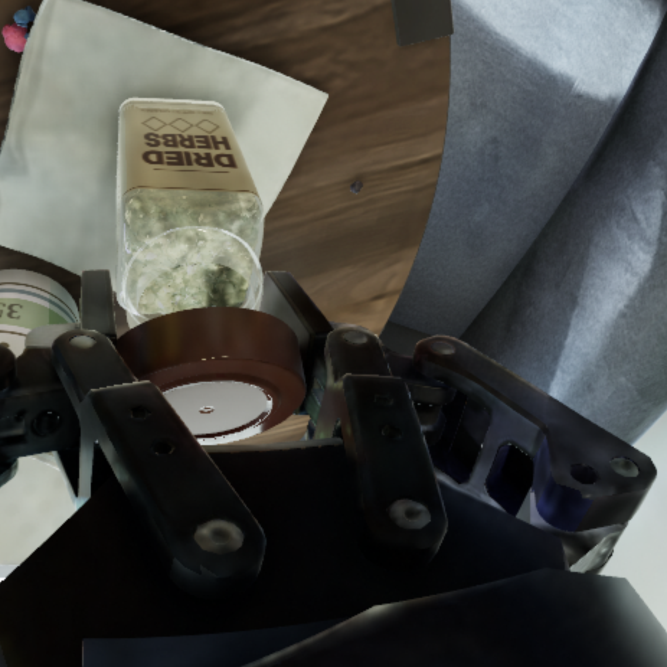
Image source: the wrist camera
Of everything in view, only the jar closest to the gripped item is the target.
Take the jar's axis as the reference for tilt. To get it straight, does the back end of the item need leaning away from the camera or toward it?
Toward the camera
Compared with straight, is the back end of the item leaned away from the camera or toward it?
Away from the camera
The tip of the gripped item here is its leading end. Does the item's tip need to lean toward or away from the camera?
It needs to lean away from the camera.
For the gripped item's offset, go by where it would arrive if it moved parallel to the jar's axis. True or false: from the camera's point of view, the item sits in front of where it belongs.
True
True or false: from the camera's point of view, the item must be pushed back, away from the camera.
True
